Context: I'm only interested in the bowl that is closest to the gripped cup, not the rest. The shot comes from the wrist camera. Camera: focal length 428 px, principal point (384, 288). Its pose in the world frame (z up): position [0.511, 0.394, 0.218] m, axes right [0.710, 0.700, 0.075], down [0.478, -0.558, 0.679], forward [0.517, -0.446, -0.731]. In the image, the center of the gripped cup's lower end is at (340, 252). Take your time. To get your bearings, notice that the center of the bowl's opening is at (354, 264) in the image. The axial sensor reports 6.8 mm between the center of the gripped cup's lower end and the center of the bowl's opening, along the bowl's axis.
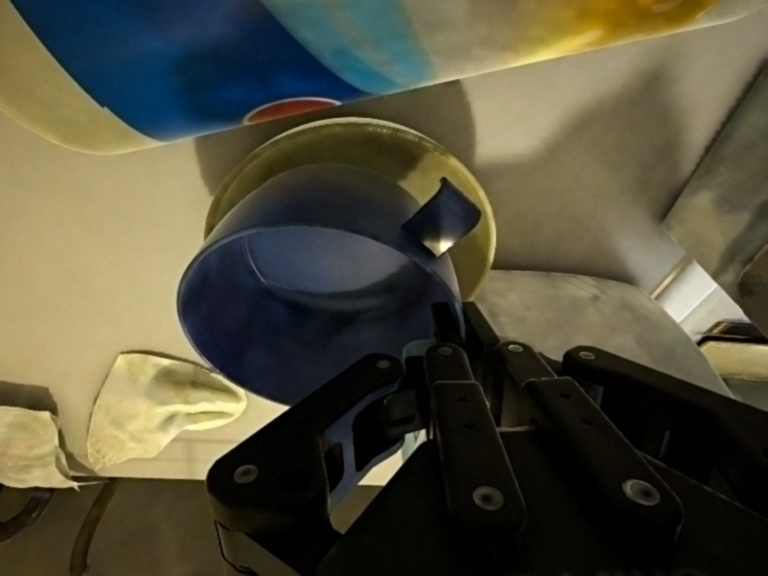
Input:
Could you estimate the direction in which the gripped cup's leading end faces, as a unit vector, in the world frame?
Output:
[0.09, 0.09, -0.99]
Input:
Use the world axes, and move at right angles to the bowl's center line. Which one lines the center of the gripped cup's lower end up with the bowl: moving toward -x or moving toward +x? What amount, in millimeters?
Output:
+x, 14 mm
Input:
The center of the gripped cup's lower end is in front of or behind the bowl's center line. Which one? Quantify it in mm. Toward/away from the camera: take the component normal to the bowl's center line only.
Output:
in front, 13 mm
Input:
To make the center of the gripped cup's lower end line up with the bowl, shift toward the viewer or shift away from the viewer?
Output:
away
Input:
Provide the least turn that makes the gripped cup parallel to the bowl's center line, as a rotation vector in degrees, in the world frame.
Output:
[-5, 5, 0]
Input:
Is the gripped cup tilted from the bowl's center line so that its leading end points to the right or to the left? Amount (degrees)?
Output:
right, 7.4 degrees
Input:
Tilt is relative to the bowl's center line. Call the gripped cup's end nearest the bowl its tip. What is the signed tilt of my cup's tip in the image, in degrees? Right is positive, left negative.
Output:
7.4°
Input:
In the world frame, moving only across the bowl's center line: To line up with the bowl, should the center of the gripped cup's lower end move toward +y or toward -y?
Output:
-y
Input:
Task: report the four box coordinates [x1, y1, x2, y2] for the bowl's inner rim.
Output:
[210, 130, 490, 351]
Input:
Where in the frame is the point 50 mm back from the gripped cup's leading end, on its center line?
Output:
(323, 333)
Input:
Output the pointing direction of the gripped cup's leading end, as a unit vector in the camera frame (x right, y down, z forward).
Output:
[0.05, -0.68, 0.73]
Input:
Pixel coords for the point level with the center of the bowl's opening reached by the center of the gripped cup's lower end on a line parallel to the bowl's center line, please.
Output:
(340, 243)
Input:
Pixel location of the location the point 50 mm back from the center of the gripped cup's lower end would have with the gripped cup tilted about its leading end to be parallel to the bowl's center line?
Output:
(340, 333)
